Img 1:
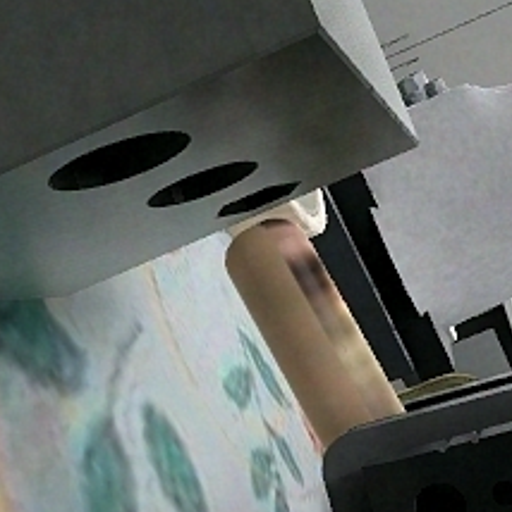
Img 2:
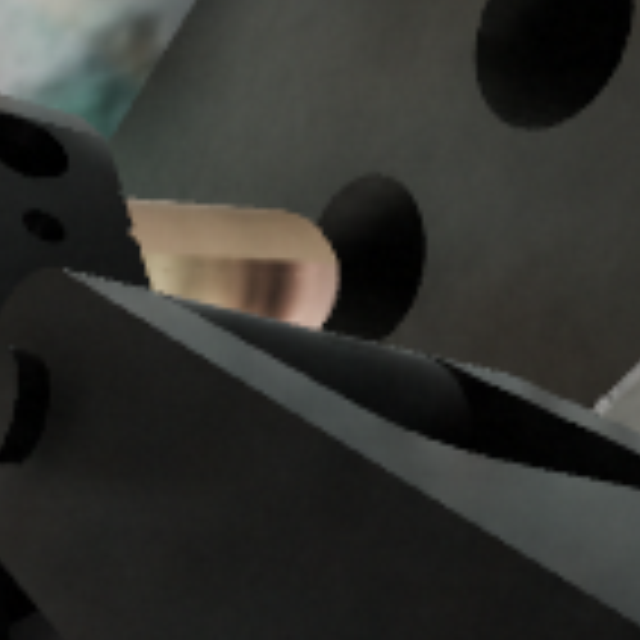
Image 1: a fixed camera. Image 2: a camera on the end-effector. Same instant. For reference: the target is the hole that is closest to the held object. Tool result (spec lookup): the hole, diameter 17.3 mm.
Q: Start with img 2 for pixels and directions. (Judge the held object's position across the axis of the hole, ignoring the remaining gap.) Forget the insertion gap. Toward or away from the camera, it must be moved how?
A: Away from the camera

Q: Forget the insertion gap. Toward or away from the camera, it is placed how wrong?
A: Too much toward the camera

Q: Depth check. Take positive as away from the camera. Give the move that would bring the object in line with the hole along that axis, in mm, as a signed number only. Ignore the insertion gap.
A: +3.8

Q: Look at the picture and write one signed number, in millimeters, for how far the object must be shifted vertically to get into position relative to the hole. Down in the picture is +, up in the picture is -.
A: -2.8 mm

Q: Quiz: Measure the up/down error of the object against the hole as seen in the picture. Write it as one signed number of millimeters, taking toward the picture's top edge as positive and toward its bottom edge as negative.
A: -2.8 mm

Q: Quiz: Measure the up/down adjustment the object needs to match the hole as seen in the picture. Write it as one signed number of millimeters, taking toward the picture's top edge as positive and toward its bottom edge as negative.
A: +2.8 mm

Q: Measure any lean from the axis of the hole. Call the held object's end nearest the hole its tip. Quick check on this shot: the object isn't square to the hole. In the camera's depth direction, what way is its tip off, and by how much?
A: Away from the camera, 6°

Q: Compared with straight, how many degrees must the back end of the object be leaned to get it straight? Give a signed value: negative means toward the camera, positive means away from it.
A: +6°

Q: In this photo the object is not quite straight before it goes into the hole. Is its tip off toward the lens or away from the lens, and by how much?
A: Away from the lens, 6°

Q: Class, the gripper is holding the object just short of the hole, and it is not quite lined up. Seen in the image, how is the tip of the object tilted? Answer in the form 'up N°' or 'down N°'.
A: up 5°

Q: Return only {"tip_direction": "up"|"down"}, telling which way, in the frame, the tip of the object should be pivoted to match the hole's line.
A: {"tip_direction": "down"}
